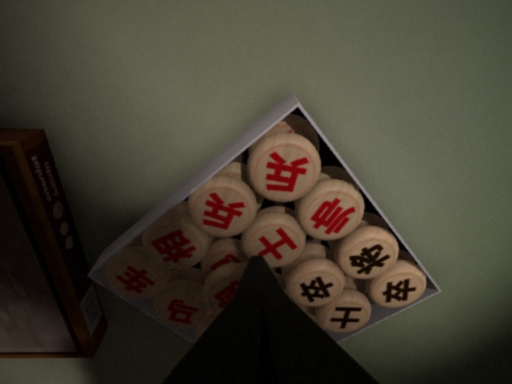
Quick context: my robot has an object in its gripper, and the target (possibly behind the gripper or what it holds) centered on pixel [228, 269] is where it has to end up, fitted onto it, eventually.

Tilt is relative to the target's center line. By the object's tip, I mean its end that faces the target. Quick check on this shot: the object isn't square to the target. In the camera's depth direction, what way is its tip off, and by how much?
Away from the camera, 6.8°
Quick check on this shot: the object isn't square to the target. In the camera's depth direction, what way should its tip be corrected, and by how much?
Toward the camera, 6.8°
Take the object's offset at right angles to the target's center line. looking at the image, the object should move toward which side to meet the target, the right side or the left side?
the left side
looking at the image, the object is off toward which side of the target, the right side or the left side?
the right side
